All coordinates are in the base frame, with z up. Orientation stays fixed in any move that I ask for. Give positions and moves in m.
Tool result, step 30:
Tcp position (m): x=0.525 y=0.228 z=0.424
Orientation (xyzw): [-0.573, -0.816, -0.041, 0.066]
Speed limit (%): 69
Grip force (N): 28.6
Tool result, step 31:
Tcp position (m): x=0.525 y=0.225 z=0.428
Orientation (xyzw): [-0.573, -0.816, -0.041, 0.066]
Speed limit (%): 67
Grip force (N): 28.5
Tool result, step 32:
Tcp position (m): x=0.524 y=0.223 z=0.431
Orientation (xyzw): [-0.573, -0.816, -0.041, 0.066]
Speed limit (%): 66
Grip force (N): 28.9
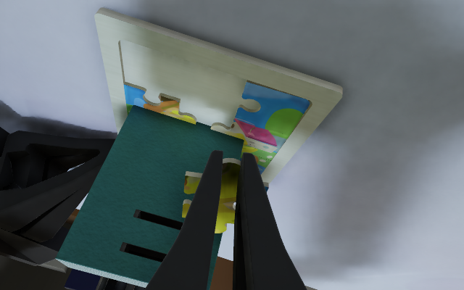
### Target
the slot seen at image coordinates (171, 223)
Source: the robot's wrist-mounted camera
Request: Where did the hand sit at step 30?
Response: x=0.525 y=0.228 z=0.424

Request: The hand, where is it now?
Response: x=0.524 y=0.223 z=0.431

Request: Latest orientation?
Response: [-0.573, -0.816, -0.041, 0.066]
